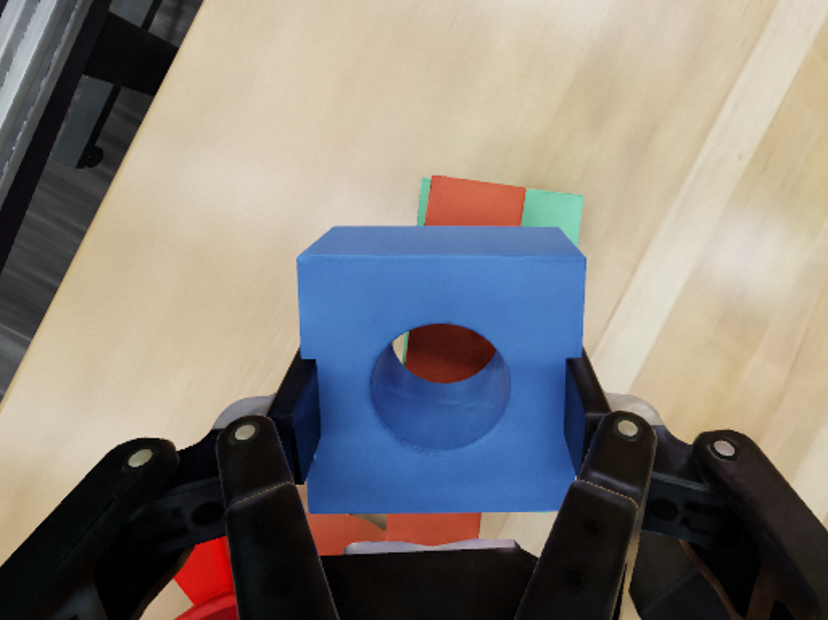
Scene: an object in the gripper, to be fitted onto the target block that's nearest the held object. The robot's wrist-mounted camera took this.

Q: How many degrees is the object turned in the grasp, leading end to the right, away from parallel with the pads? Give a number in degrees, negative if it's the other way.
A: 0

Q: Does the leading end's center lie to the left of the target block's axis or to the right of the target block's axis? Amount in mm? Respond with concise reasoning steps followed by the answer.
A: Leading end at (446, 332), target block at (452, 373)
Gap along the axis ≈ 19.8 mm
Pushed straight on, it lands at (447, 318)
Its miss has a component of 6.7 px to the left
Scale that way ≈ 2.61 px/mm
Offset = 6.7 / 2.61 = 2.6 mm
Final answer: 2.6 mm left

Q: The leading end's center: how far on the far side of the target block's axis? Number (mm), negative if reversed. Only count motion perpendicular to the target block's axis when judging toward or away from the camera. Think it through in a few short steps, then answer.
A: Leading end at (446, 332), target block at (452, 373)
Gap along the axis ≈ 19.8 mm
Pushed straight on, it lands at (447, 318)
Its miss has a component of 55.9 px nearer to the camera
Scale that way ≈ 2.58 px/mm
Offset = 55.9 / 2.58 = 21.7 mm
Final answer: -21.7

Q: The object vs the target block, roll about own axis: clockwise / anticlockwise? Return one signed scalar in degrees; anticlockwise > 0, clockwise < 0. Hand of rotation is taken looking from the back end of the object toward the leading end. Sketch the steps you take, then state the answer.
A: Across its leading end, its midline runs from (336, 333) to (555, 332)
Matched to the target block, that would run from (336, 320) to (554, 345)
So it's rolled about 7° anticlockwise
Final answer: +7

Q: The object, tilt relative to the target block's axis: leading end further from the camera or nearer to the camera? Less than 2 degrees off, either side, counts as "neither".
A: nearer
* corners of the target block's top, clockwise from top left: (428, 173), (527, 186), (475, 567), (379, 557)
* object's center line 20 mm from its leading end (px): (445, 360)
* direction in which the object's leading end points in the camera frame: [-0.03, -0.17, 0.98]
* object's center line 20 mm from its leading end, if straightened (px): (445, 352)
